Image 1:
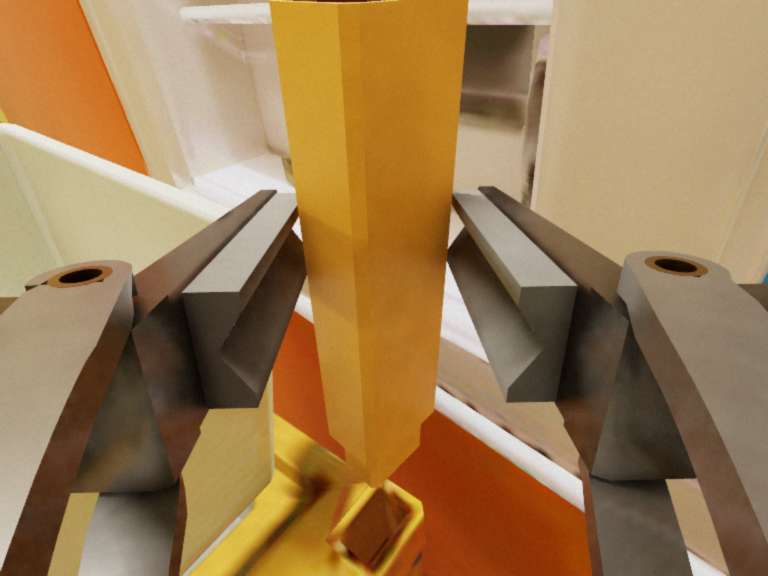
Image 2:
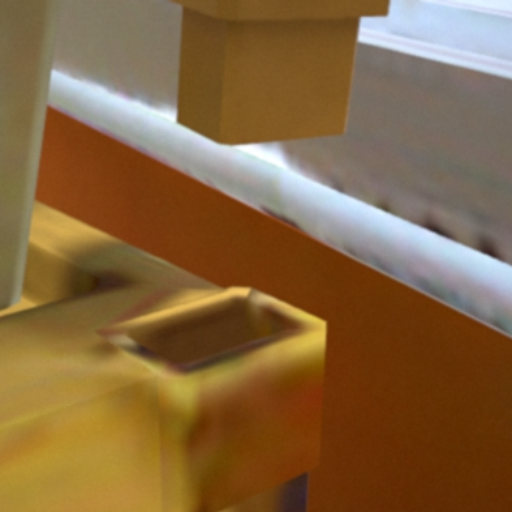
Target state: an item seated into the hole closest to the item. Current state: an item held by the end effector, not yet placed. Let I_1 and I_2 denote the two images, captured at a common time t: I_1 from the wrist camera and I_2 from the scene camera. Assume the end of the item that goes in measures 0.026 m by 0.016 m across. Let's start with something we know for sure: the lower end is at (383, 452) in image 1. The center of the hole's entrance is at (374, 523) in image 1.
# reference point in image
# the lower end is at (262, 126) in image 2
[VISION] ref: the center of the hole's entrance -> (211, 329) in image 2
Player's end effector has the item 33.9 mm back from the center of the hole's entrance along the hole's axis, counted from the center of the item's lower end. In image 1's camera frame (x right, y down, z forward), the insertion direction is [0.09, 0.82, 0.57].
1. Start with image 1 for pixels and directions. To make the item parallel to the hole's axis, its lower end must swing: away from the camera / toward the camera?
Toward
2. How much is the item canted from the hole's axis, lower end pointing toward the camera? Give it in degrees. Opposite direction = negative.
-2
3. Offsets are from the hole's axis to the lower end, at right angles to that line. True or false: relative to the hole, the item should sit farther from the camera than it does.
False
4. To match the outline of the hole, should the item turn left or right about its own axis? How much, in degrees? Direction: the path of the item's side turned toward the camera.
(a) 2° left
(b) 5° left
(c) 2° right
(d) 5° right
d
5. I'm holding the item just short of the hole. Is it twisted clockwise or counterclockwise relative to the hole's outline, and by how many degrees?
Clockwise, 5 degrees.
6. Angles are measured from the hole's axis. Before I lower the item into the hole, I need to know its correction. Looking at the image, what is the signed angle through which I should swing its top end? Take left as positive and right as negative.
4°
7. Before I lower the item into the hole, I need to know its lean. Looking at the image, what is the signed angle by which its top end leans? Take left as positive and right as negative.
-4°
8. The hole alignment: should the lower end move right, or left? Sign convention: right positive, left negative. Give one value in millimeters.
-8
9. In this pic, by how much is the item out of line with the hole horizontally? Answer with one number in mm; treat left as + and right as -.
-8 mm
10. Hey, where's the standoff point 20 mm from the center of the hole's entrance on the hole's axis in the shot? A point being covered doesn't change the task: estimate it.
(369, 496)
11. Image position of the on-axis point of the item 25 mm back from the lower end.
(382, 408)
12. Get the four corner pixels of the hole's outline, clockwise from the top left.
(378, 485), (411, 508), (369, 567), (335, 538)
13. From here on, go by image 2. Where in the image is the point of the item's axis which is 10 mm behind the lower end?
(268, 66)
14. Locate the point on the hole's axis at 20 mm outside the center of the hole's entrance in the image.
(211, 219)
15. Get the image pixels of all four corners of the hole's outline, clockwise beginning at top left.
(119, 332), (239, 296), (301, 325), (178, 367)
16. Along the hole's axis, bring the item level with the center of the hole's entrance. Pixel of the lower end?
(258, 313)
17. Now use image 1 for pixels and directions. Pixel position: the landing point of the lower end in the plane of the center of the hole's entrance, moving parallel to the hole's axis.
(391, 501)
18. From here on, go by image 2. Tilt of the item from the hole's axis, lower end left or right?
Left
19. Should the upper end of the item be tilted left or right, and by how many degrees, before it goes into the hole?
Left, 4 degrees
